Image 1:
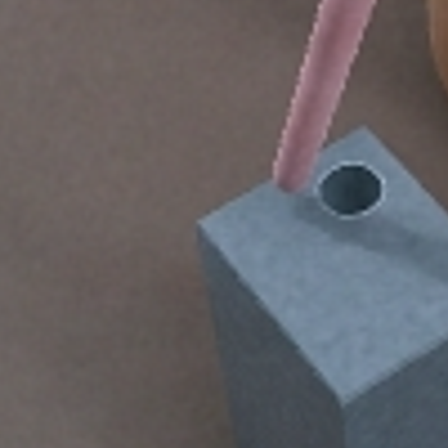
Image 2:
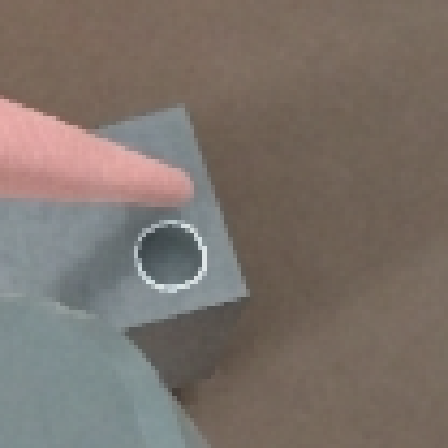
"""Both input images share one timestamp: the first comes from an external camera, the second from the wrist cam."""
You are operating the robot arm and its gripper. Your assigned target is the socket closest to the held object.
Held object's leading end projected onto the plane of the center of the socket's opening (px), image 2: (176, 194)
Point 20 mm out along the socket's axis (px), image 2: (181, 217)
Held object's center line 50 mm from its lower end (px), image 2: (111, 174)
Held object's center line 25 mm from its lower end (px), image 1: (327, 62)

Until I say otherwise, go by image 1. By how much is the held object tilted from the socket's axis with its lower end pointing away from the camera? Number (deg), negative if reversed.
8
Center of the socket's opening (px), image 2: (170, 255)
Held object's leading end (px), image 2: (177, 188)
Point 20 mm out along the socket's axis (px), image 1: (340, 75)
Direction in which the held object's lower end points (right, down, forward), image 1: [-0.19, 0.63, 0.76]
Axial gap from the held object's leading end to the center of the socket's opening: 3.0 mm

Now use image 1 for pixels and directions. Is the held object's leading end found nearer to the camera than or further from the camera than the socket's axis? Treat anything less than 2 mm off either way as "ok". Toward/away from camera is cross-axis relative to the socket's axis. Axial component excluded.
ok

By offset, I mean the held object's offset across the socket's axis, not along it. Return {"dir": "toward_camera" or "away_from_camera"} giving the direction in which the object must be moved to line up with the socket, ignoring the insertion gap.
{"dir": "away_from_camera"}
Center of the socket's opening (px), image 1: (350, 189)
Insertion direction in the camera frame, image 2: [0.14, 0.31, 0.94]
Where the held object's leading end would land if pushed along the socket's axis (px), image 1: (289, 201)

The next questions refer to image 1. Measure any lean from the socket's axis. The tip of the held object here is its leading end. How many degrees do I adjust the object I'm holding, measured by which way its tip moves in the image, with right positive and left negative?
14°
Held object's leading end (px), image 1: (287, 185)
